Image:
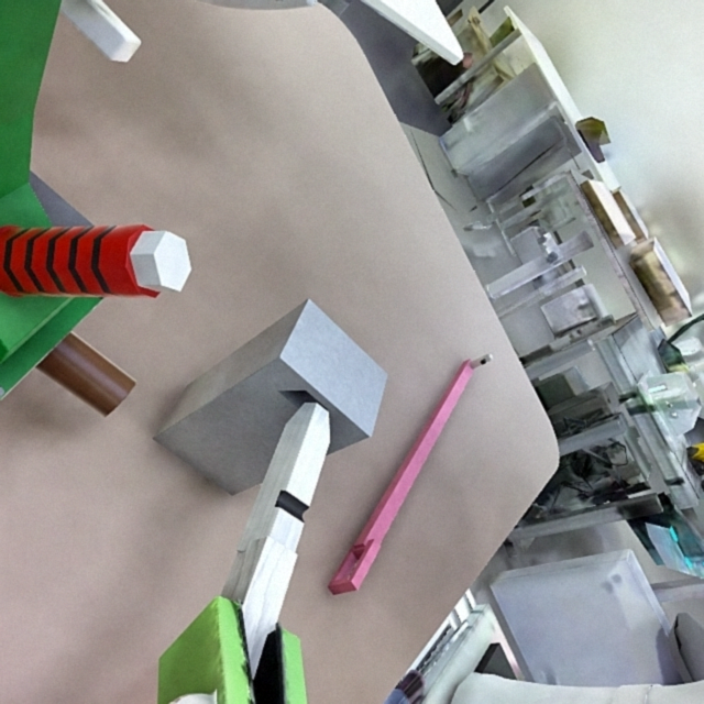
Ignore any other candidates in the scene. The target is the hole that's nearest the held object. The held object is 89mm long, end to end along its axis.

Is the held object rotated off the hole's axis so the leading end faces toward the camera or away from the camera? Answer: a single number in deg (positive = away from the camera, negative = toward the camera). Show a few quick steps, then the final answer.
If it were straight, the held object would be seen about 51° from end-on
It's seen about 54° from end-on
Its back end leans 54 - 51 = 3° away from the camera, so its leading end points toward the camera
Answer: -3
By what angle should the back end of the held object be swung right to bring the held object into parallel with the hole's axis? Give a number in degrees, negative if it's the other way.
-1
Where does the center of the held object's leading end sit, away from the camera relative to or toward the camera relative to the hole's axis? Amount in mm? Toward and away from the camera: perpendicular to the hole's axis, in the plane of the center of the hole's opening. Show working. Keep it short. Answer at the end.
Leading end at (317, 407), hole at (303, 400)
Gap along the axis ≈ 2.0 mm
Pushed straight in, it lands at (318, 403)
Its miss has a component of 3.1 px toward the camera
Scale that way ≈ 1.71 px/mm
Offset = 3.1 / 1.71 = 1.8 mm
Answer: toward, 1.8 mm
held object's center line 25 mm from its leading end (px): (297, 463)
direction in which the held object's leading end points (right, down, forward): [0.23, -0.70, 0.68]
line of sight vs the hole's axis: 50°
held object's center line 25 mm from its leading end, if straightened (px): (296, 460)
